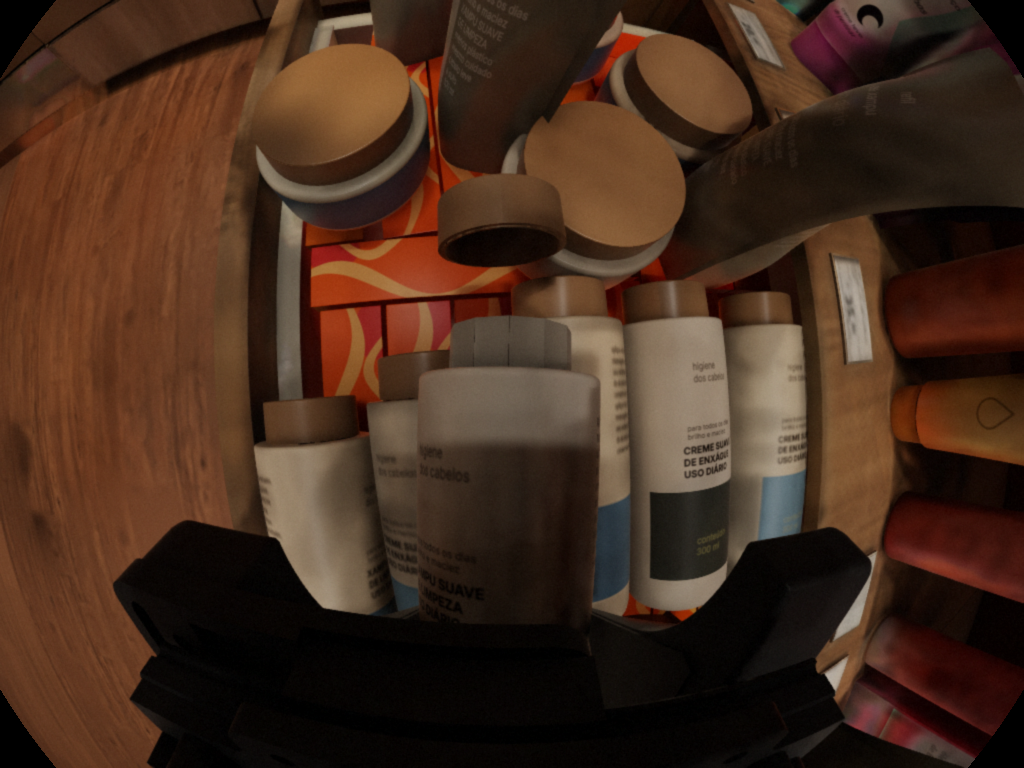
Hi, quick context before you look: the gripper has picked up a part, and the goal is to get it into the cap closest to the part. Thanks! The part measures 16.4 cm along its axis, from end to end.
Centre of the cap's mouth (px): (502, 249)
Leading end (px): (510, 331)
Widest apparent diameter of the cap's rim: 115 px
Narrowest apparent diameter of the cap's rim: 38 px
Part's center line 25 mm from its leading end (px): (509, 407)
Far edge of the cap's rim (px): (504, 266)
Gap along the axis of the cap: 30.5 mm
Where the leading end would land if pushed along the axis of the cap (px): (503, 243)
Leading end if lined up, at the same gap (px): (509, 333)

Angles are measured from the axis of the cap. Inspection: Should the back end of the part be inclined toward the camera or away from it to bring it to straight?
The back end should be inclined 5° away from the camera.

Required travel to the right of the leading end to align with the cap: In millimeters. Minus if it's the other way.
-0.6

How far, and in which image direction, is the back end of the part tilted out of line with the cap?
6° to the left

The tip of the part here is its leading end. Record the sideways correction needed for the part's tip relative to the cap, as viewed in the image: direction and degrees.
Left, 6°

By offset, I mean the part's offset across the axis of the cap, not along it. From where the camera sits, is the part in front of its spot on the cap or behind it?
in front
